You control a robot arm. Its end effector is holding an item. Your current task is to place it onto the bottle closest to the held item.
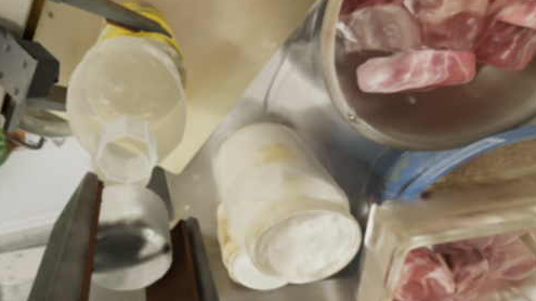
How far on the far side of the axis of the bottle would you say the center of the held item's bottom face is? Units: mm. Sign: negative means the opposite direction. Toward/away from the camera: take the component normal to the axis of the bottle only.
9

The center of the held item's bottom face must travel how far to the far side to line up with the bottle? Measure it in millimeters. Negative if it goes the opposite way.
-9

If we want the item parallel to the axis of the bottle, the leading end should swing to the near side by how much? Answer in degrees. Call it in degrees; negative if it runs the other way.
-0.8

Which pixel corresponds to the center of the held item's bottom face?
(125, 216)

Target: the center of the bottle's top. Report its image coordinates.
(126, 159)

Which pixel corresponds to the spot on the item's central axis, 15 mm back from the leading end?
(124, 250)

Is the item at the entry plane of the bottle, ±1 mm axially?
No

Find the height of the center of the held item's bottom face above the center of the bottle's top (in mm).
22 mm

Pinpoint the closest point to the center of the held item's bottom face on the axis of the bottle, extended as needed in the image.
(124, 197)

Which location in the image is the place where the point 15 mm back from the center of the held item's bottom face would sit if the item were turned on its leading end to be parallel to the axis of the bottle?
(124, 250)

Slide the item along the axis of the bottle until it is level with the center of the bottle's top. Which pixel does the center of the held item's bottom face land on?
(127, 177)
